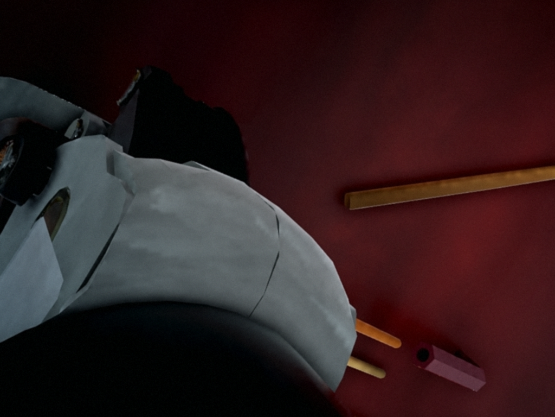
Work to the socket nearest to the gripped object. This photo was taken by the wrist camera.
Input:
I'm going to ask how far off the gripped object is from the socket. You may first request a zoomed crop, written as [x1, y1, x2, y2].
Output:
[350, 300, 450, 400]
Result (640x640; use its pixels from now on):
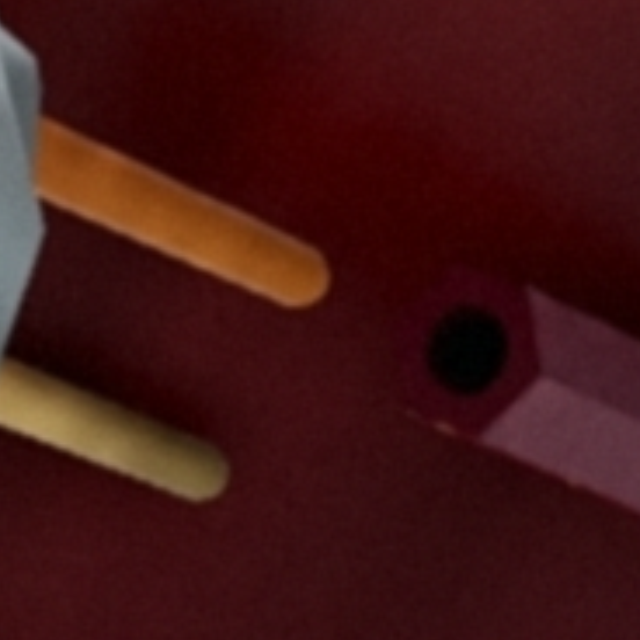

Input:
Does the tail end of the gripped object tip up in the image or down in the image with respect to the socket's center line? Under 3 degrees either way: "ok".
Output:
ok

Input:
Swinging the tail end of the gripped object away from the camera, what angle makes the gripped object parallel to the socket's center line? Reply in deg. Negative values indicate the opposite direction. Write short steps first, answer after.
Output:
If it were straight, the gripped object would be seen about 36° from end-on
It's seen about 41° from end-on
Its tail end leans 41 - 36 = 5° away from the camera, so its leading end points toward the camera
=> -5

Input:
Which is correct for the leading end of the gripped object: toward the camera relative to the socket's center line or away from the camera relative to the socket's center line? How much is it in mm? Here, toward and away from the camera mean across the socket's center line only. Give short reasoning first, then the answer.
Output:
Leading end at [310, 281], socket at [466, 349]
Gap along the axis ≈ 10.3 mm
Pushed straight in, it lands at [392, 318]
Its miss has a component of 81.1 px away from the camera
Scale that way ≈ 12.29 px/mm
Offset = 81.1 / 12.29 = 6.6 mm
=> Away, 6.6 mm

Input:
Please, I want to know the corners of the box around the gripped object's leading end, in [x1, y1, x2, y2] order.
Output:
[285, 251, 336, 311]

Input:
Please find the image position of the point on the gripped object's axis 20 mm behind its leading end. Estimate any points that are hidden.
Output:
[124, 195]

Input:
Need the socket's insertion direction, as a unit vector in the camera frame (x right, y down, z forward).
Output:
[0.68, 0.40, 0.61]

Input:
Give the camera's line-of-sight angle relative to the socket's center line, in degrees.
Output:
34 degrees

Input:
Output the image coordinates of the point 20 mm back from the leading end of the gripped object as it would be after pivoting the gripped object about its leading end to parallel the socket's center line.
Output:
[141, 203]
